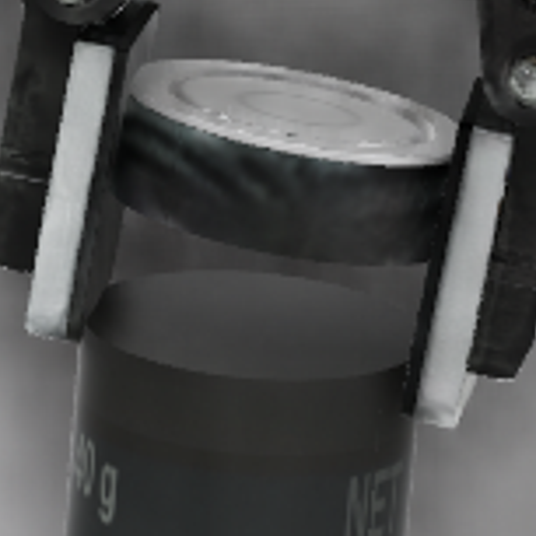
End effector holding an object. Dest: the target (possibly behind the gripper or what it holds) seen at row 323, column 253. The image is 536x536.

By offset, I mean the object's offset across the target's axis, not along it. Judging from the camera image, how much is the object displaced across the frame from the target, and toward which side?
1.8 mm toward the right
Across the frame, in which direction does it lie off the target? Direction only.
right
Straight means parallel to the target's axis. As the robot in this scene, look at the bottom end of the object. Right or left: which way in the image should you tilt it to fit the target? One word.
right
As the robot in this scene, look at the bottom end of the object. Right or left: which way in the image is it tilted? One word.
left
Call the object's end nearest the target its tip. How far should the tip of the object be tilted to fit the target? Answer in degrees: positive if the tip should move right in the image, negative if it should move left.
+6°
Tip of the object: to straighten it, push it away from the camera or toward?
Away
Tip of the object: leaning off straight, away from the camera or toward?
Toward
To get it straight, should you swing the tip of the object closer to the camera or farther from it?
farther
